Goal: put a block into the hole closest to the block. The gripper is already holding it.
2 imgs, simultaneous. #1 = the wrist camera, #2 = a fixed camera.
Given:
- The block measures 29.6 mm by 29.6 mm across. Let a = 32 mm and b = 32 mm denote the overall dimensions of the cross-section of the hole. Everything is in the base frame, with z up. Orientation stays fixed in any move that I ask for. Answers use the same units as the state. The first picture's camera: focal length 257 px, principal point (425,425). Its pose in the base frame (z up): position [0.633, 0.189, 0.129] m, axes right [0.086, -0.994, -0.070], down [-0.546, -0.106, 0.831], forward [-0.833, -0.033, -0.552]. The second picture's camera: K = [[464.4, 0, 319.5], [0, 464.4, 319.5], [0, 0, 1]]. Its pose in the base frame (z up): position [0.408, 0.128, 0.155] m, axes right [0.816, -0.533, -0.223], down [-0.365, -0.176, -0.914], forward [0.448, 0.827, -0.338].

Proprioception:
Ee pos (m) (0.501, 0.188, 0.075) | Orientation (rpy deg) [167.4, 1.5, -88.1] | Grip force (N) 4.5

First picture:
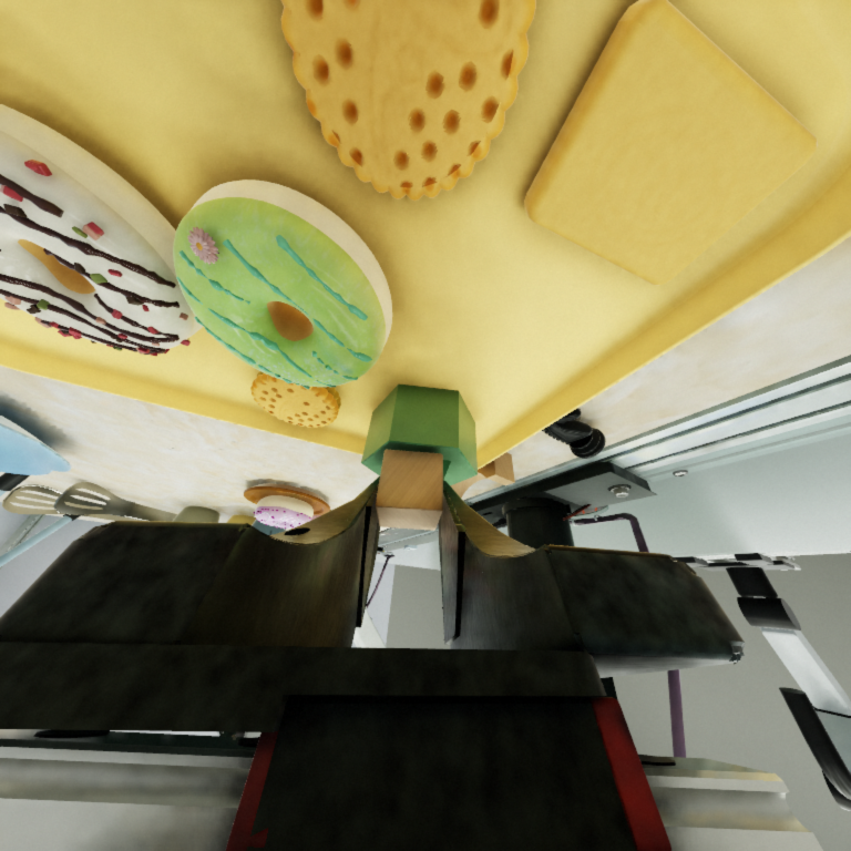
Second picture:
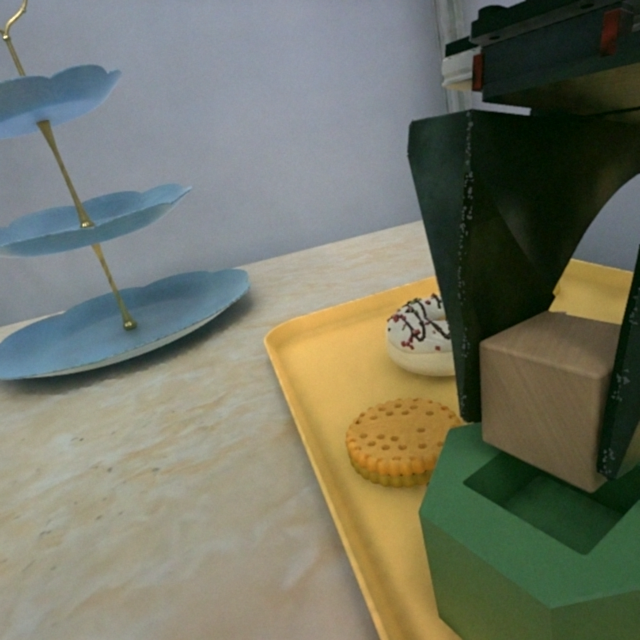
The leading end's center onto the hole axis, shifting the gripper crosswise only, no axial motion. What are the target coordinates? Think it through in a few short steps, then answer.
Now at (0.501, 0.188, 0.075)
Move by (-0.011, -0.004, 0.000)
x: 0.501 - 0.011 = 0.490
y: 0.188 - 0.004 = 0.184
z: 0.075 + 0.000 = 0.075
So: (0.490, 0.184, 0.075)
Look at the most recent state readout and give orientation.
[167.4, 1.5, -88.1]
